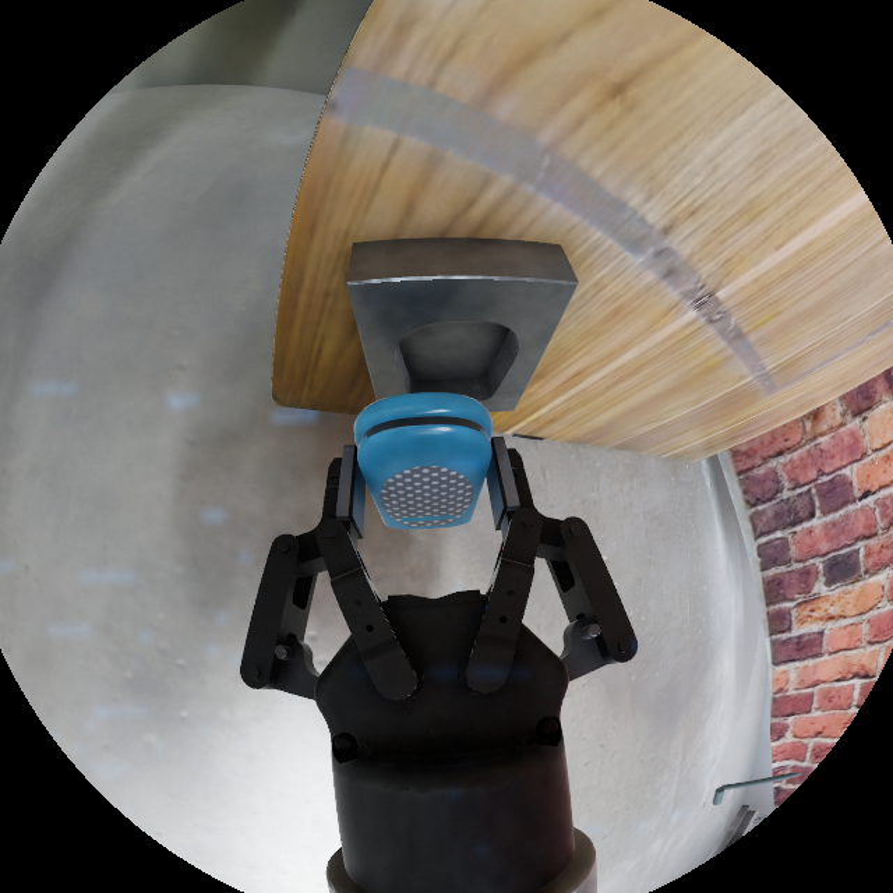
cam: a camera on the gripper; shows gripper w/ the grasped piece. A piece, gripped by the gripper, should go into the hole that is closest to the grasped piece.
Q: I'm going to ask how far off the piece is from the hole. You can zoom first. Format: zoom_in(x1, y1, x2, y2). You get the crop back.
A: zoom_in(260, 220, 600, 560)
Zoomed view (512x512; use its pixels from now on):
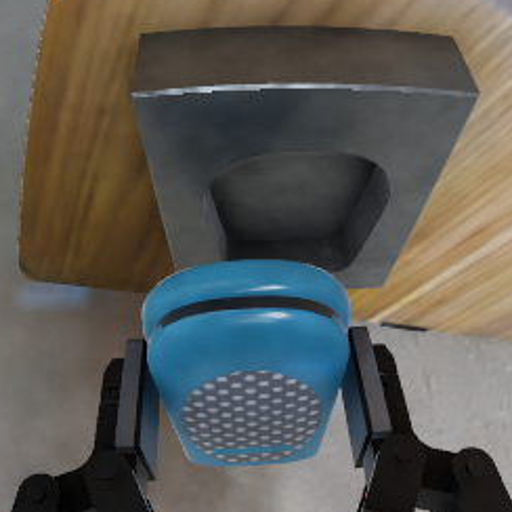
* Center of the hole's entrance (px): [294, 225]
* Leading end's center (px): [246, 335]
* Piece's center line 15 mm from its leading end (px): [249, 379]
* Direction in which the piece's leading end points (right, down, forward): [-0.08, -0.86, 0.50]
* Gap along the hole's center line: 39.0 mm
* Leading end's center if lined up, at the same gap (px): [307, 331]
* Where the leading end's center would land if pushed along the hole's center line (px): [239, 227]

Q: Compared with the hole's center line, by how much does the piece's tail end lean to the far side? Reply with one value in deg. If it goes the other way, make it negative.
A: -10

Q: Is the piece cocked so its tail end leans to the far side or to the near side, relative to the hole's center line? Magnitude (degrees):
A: 10° to the near side

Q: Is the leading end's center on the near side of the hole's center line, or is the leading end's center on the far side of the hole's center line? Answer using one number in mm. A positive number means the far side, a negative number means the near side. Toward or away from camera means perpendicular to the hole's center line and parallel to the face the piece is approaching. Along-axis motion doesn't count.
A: -1.8
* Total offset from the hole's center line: 18.7 mm
